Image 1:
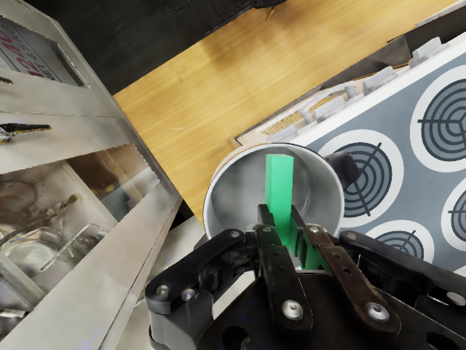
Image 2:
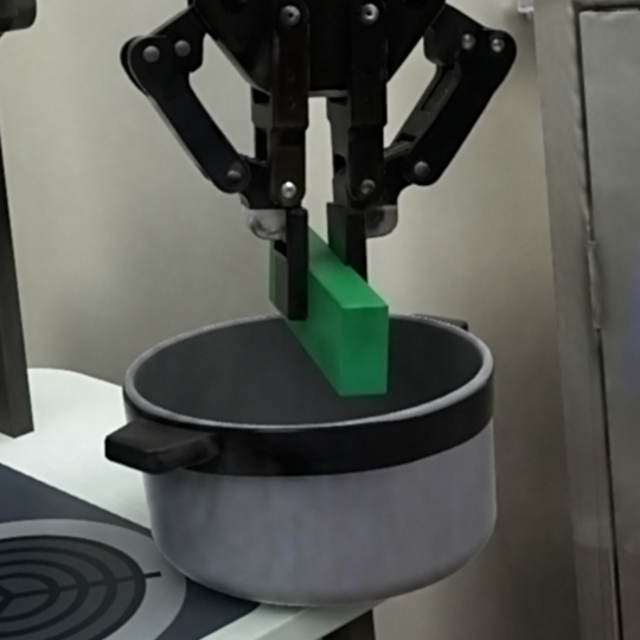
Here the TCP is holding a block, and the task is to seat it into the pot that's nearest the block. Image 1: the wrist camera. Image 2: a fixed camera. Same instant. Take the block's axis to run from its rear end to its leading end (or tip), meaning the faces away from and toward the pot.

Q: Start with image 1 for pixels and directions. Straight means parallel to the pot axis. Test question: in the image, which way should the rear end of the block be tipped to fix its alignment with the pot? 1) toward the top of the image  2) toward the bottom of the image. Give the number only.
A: 2
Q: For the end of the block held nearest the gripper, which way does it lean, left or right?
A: left
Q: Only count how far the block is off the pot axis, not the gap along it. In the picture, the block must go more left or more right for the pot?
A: More right
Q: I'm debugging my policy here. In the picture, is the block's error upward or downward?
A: Upward
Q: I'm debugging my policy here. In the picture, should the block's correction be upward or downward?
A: Downward
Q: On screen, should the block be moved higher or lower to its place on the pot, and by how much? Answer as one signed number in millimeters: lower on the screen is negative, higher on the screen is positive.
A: -9.2 mm
